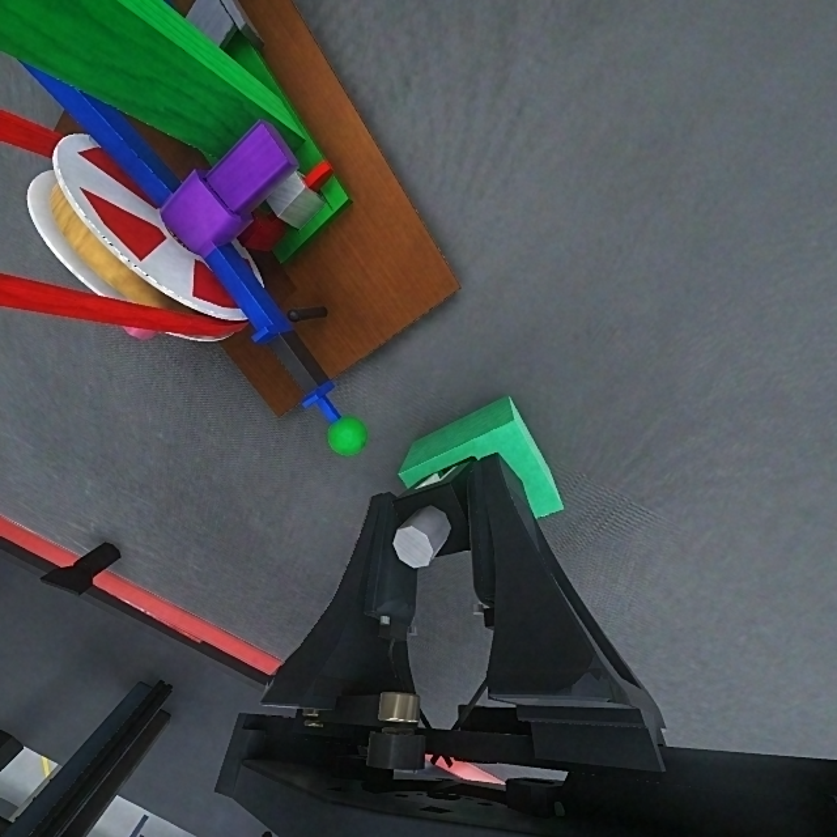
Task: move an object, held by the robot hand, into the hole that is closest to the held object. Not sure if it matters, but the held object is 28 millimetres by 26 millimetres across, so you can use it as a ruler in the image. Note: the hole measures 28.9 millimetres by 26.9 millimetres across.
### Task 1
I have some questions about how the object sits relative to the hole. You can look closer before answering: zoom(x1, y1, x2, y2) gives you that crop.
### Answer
zoom(310, 420, 530, 640)
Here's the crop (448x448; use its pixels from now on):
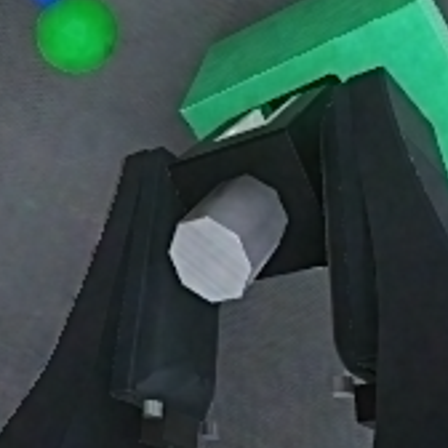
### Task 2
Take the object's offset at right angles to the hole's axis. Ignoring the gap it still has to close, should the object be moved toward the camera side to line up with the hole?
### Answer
No
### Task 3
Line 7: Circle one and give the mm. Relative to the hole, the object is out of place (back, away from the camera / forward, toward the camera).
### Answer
Forward, toward the camera, 2.3 mm
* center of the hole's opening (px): [308, 140]
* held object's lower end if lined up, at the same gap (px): [305, 163]
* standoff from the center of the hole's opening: 9.4 mm
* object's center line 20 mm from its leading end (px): [269, 190]
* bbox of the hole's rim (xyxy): [229, 71, 390, 202]
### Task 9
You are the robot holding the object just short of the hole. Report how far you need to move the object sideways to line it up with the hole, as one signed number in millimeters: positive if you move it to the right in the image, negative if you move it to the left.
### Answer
+1.4 mm
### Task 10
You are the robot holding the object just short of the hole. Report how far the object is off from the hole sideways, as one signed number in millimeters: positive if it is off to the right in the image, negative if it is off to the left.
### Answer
-1.4 mm
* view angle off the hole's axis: 34 degrees
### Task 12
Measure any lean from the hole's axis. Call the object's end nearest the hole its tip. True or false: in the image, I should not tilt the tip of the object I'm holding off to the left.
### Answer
False
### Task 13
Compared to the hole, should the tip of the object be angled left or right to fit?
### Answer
Left.
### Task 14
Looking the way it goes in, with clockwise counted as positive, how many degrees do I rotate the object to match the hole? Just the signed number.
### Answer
-2
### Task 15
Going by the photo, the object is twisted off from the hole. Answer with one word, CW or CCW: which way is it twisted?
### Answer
CW
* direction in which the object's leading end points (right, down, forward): [0.43, -0.15, 0.89]
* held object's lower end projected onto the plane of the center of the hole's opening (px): [304, 131]
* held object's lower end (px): [301, 153]
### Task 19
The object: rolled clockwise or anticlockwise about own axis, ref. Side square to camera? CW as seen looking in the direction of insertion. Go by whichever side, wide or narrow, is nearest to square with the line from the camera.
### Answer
clockwise
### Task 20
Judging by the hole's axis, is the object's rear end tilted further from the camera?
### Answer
no
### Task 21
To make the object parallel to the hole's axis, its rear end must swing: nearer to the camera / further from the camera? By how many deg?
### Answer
10 degrees further
